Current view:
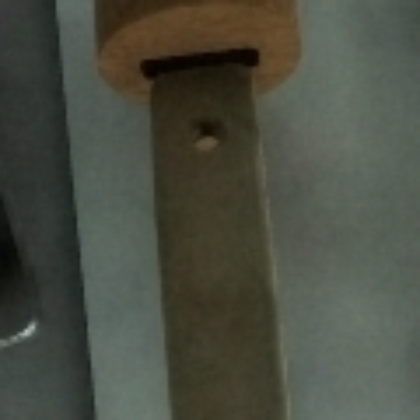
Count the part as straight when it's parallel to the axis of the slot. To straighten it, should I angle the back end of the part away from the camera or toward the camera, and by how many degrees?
Away from the camera, 9 degrees
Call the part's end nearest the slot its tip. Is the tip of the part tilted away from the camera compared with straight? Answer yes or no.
yes
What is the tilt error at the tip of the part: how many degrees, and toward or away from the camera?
9° away from the camera
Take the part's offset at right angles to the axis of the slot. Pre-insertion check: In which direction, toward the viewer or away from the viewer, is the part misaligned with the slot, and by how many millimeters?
Away from the viewer, 3 mm
